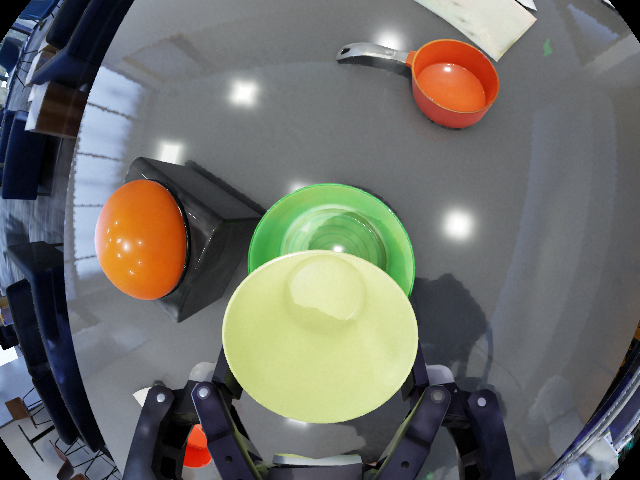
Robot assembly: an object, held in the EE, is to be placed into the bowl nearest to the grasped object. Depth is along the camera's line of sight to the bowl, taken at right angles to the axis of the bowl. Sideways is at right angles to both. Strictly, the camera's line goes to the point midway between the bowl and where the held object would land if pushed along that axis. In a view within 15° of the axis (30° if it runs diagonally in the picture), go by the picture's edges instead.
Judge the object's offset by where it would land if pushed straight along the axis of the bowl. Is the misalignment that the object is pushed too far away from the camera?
Yes

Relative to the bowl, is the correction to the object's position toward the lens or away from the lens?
Toward the lens

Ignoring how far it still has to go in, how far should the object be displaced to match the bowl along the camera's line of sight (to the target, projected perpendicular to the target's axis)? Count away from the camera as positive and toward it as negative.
-15.2 mm

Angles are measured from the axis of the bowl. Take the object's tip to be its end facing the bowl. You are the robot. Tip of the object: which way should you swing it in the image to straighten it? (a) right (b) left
a

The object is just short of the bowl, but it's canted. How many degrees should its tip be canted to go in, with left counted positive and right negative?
-5°

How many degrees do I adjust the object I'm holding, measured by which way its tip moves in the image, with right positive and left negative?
5°

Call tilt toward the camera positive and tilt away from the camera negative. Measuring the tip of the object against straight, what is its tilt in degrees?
-5°

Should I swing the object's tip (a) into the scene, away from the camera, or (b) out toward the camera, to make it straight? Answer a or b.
b

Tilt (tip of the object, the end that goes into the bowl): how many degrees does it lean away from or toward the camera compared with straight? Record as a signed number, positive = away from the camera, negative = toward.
5°
